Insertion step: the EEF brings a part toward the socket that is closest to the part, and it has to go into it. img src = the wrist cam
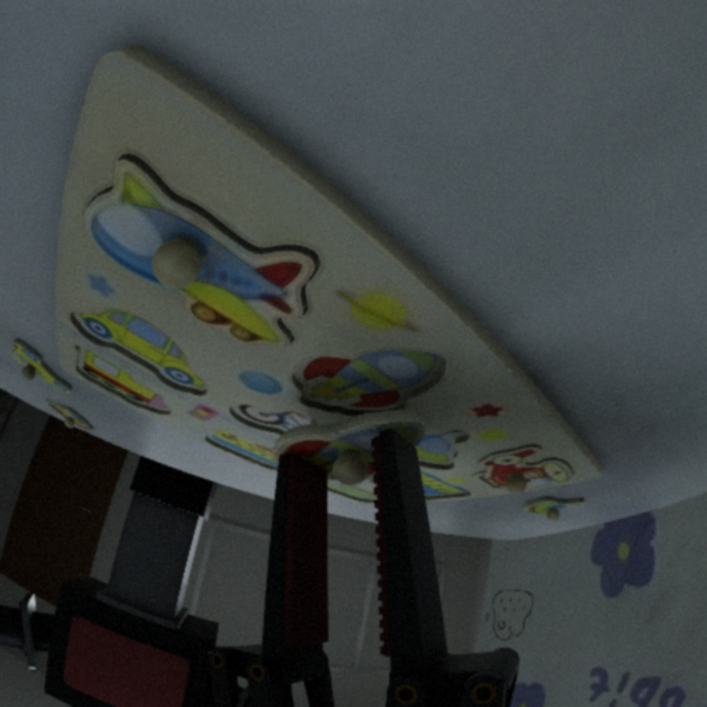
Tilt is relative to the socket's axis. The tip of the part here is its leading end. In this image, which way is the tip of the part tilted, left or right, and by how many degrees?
Left, 9 degrees
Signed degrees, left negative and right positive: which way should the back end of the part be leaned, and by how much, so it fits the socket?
-9°
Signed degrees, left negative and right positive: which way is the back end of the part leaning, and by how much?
+9°
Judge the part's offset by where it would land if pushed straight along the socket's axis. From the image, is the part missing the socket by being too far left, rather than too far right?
Yes
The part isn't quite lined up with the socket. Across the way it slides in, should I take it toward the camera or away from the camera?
toward
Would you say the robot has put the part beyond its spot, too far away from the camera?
Yes
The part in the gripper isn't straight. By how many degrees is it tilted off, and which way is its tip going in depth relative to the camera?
6°, tip away from the camera
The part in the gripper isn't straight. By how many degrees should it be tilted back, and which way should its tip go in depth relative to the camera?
6°, tip toward the camera
